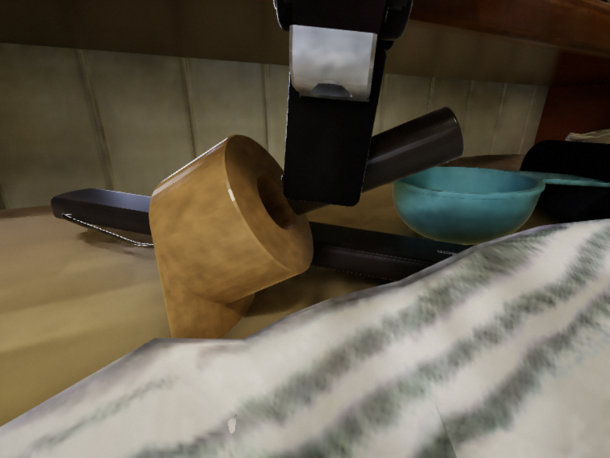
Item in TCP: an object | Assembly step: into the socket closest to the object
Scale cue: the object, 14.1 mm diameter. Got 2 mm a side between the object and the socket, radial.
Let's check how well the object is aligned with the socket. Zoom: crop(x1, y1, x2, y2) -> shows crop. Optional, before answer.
crop(260, 40, 510, 290)
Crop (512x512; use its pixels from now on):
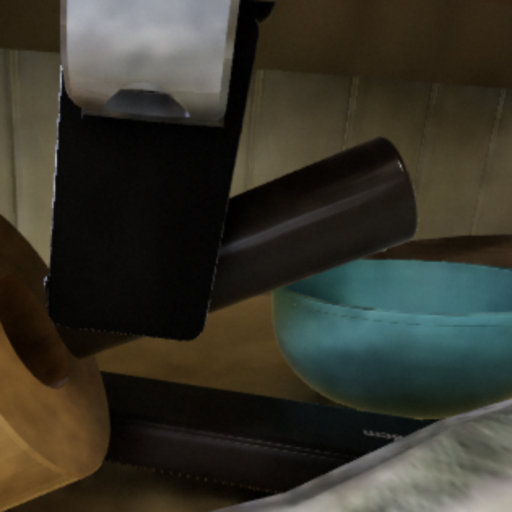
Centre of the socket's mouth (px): (33, 331)
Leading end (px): (60, 319)
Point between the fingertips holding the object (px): (135, 306)
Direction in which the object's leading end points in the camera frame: [-0.91, 0.32, 0.28]
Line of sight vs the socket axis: 68°
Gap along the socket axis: 1.9 mm
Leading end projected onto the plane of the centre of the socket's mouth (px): (50, 324)

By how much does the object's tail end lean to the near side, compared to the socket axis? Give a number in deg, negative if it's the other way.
-3

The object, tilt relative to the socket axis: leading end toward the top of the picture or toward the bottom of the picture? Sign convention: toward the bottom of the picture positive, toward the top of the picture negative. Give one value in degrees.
-6

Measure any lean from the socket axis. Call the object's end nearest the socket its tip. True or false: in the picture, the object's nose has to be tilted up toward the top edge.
False

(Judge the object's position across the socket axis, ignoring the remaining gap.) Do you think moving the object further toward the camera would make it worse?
No

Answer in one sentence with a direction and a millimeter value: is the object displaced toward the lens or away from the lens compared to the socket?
It is displaced 7.5 mm away from the lens.
